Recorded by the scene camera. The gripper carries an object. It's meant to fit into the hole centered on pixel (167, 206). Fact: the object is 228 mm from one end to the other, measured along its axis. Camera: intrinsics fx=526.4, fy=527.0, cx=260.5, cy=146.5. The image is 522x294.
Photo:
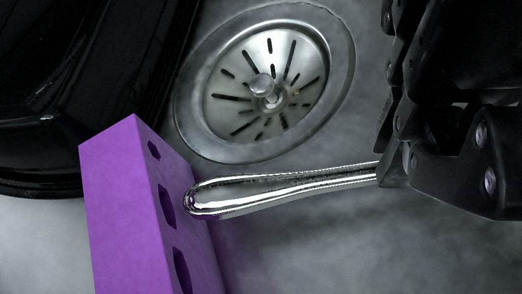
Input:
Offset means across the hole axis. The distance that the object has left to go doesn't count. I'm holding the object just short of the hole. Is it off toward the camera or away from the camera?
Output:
It's off away from the camera.
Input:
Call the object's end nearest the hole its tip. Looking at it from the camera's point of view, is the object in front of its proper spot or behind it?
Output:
behind
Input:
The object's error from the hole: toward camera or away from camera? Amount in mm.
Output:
Away from camera, 14.5 mm.
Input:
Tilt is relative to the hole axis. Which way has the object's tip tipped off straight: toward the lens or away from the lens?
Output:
Away from the lens, by 9°.
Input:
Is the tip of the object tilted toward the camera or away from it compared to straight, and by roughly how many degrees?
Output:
Away from the camera, 9°
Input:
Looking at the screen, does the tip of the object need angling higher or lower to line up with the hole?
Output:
Lower
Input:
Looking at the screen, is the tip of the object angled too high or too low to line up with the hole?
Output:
Too high
